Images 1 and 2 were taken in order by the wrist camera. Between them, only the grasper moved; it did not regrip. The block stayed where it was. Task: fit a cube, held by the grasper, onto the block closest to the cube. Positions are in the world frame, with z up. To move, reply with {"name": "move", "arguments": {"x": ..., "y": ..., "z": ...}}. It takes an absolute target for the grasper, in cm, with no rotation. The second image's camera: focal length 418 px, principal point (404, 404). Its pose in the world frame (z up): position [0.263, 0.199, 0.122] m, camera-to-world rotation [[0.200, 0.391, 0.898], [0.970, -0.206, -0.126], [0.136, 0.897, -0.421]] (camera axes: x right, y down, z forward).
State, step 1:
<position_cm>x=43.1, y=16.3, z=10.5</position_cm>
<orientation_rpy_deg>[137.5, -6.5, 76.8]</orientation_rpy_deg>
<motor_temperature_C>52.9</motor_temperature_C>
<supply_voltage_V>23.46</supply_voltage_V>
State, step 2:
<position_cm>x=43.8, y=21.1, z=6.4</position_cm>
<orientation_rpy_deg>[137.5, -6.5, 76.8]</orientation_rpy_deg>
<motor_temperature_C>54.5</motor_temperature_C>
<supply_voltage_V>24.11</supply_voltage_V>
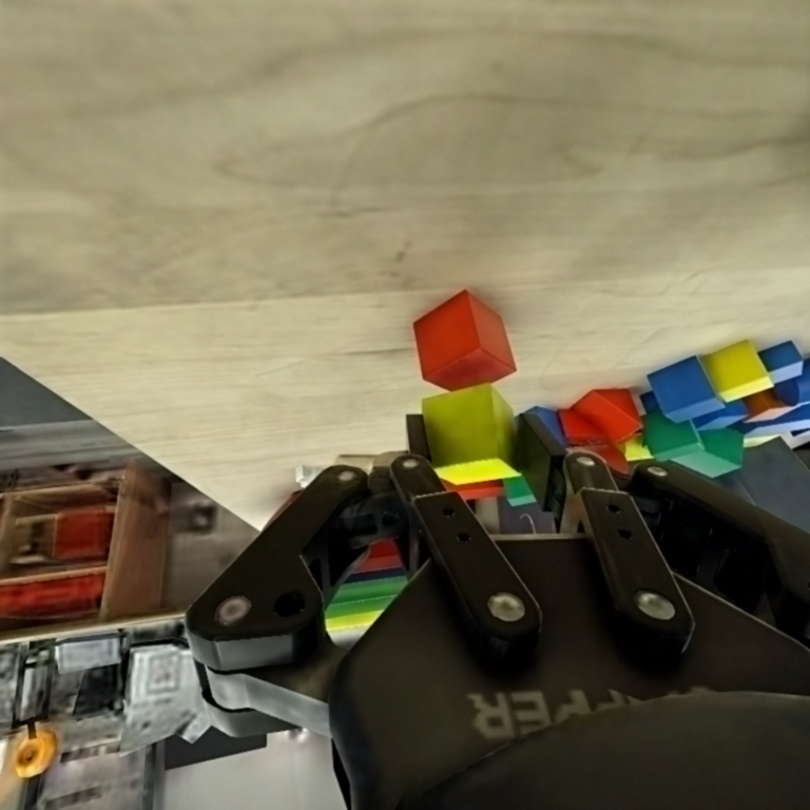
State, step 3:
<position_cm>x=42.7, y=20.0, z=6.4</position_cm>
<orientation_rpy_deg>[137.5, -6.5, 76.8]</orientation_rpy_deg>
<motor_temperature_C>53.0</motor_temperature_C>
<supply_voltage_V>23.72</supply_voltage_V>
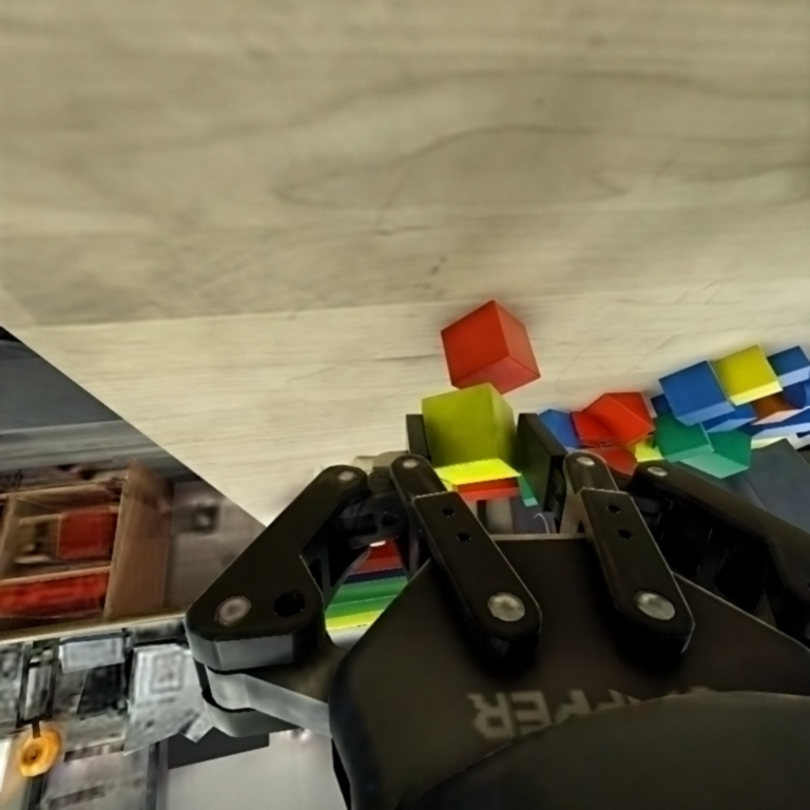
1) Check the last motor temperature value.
53.0 C

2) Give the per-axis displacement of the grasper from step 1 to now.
x=-0.4, y=3.7, z=-4.1

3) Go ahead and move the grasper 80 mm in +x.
{"name": "move", "arguments": {"x": 50.7, "y": 20.0, "z": 6.4}}
